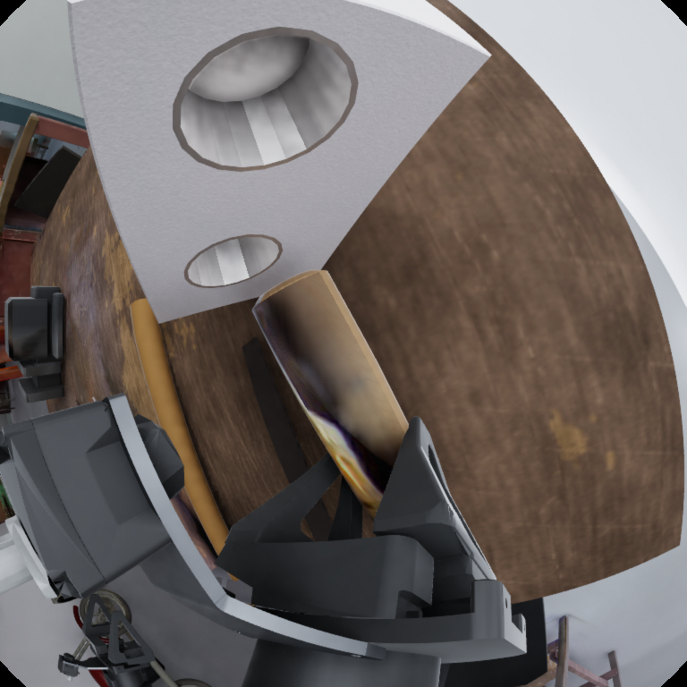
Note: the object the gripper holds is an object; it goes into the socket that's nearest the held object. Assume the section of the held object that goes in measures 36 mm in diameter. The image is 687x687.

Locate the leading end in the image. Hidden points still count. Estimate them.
(286, 284)
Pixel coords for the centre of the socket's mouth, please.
(233, 263)
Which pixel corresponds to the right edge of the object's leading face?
(318, 268)
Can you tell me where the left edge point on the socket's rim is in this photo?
(190, 279)
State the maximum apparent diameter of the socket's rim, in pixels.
94 px
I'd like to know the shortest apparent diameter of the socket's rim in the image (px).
41 px
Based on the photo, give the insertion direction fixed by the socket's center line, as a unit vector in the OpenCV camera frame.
[-0.35, -0.93, 0.11]
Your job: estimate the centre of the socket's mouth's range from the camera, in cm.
14.4 cm
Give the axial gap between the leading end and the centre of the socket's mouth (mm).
18.3 mm
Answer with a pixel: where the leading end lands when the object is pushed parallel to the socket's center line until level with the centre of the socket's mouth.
(273, 247)
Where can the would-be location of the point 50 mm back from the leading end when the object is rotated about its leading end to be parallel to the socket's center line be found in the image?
(328, 401)
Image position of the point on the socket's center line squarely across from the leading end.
(245, 301)
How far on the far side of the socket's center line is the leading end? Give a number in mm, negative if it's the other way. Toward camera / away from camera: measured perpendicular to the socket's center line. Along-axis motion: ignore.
-3.3
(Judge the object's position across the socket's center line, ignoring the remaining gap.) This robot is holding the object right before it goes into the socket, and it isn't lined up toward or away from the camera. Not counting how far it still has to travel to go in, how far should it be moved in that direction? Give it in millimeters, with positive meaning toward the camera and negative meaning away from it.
-3.3 mm
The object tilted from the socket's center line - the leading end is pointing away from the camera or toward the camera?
toward
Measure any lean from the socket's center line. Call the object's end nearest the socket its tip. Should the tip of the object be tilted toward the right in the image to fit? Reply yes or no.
yes
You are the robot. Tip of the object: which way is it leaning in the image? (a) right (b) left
b
